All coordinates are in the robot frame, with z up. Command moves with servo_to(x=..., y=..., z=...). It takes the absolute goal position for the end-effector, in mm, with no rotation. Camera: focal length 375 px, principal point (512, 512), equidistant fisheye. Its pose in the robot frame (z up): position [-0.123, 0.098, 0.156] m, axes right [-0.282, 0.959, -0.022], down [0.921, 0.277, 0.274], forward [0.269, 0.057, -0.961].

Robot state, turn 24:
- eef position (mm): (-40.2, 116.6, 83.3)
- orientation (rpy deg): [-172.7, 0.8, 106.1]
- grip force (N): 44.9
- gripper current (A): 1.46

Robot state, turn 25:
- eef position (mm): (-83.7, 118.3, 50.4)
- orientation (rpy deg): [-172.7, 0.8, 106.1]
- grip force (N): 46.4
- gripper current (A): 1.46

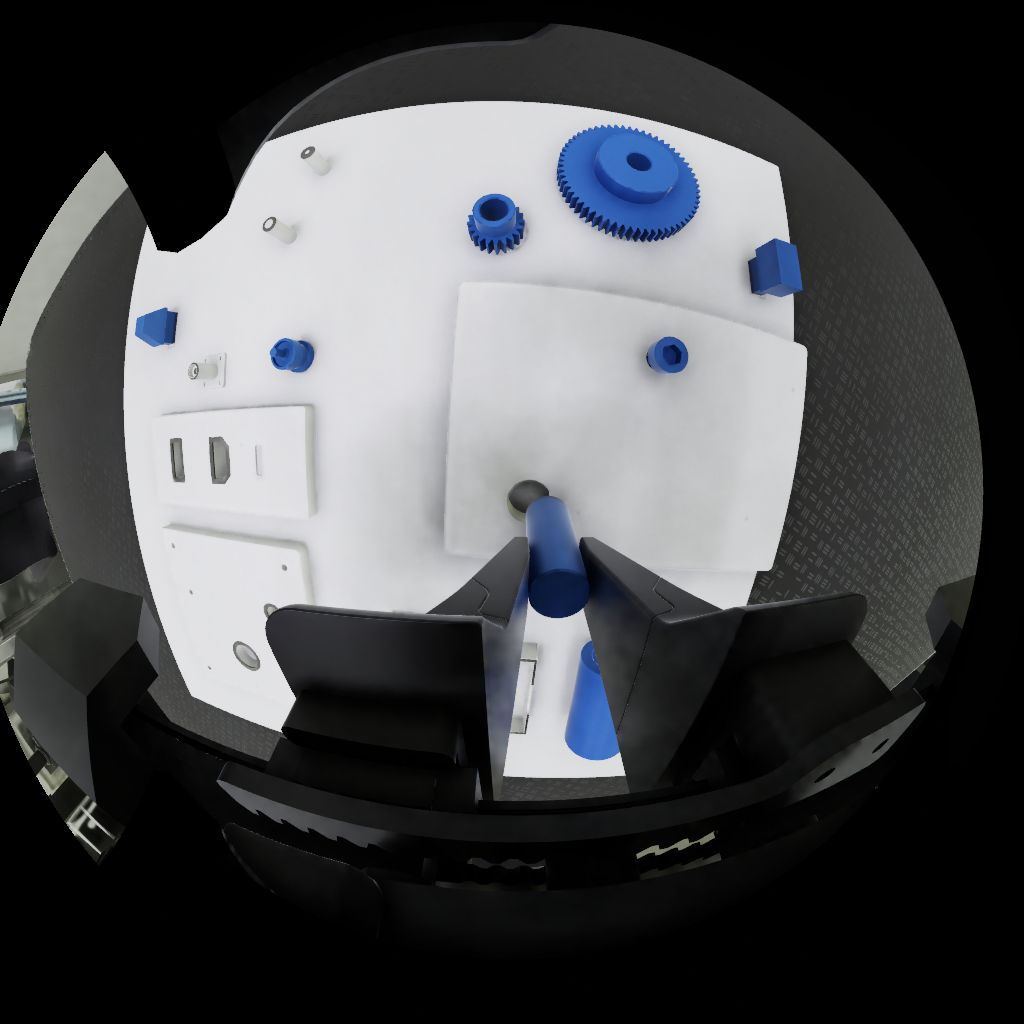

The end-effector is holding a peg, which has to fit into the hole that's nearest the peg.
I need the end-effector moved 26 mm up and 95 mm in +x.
servo_to(x=11.3, y=118.3, z=76.4)

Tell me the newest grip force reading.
46.4 N

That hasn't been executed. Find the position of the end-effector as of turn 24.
(-40.2, 116.6, 83.3)

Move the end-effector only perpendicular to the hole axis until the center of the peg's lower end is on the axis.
servo_to(x=-85.7, y=110.9, z=50.4)
